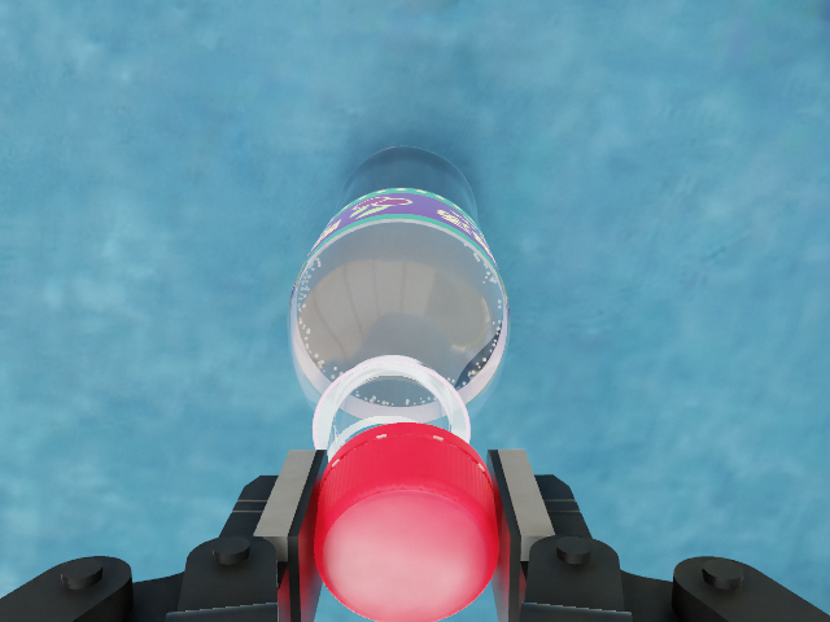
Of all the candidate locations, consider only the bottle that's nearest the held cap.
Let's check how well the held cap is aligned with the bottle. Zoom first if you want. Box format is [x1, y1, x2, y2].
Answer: [240, 312, 550, 622]
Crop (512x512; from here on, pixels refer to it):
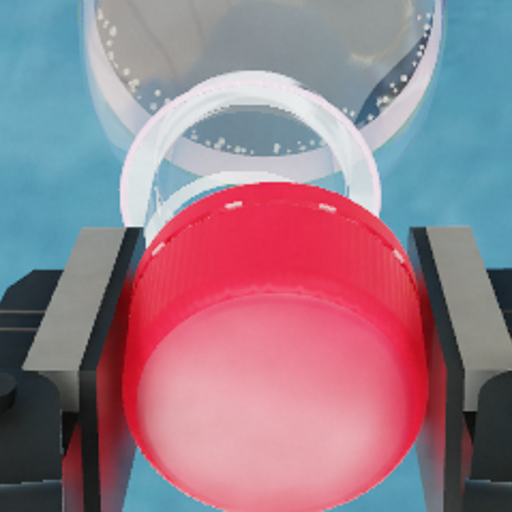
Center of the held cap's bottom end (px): [275, 303]
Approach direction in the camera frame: [0.01, -0.33, 0.94]
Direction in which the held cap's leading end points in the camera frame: [-0.01, -0.40, 0.92]
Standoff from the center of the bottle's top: 11.2 mm
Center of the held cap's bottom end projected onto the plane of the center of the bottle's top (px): [277, 250]
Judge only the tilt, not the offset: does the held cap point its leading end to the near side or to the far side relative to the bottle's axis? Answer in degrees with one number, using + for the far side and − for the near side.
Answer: -4.1
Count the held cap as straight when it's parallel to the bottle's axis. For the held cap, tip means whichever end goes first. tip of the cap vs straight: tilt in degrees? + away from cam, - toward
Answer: -4.1°
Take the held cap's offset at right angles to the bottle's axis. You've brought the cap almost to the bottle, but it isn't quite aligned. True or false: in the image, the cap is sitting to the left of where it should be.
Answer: False
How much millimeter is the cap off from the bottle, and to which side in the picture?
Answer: 3.5 mm to the right
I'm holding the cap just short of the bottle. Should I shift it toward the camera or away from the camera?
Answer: I should shift it away from the camera.
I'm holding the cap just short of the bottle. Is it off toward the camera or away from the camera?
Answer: It's off toward the camera.
